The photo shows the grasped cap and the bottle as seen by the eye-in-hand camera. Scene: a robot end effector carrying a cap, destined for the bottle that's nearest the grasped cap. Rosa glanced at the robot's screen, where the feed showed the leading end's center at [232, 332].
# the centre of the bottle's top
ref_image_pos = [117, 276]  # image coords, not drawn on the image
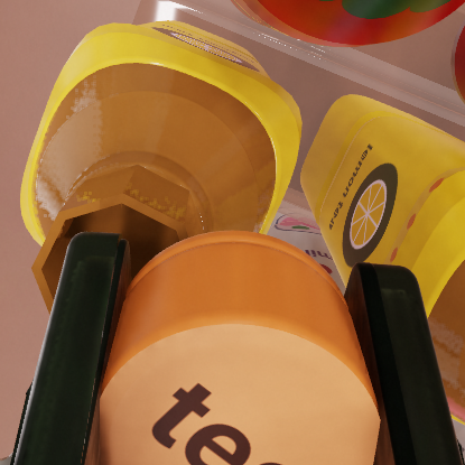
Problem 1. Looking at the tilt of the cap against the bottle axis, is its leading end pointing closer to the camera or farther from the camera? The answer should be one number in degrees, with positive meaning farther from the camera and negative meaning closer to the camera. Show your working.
If it were straight, the cap would be seen about 29° from end-on
It's seen about 34° from end-on
Its tail end leans 34 - 29 = 5° farther from the camera, so its leading end points closer to the camera
So: -5
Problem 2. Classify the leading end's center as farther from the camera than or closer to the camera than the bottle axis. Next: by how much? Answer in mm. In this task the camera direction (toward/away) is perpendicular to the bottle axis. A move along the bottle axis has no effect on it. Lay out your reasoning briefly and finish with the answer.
Leading end at [232, 332], bottle at [117, 276]
Gap along the axis ≈ 8.6 mm
Pushed straight on, it lands at [231, 302]
Its miss has a component of 7.0 px farther from the camera
Scale that way ≈ 6.21 px/mm
Offset = 7.0 / 6.21 = 1.1 mm
So: 1.1 mm farther
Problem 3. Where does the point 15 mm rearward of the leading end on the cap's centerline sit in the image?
[234, 411]
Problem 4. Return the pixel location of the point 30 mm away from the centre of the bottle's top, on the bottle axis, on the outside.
[68, 402]
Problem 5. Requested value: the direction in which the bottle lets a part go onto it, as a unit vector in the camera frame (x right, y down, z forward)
[0.05, -0.22, 0.98]
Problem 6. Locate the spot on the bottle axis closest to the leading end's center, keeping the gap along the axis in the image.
[107, 303]
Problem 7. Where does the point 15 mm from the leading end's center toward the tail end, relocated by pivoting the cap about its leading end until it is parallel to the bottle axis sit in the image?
[235, 401]
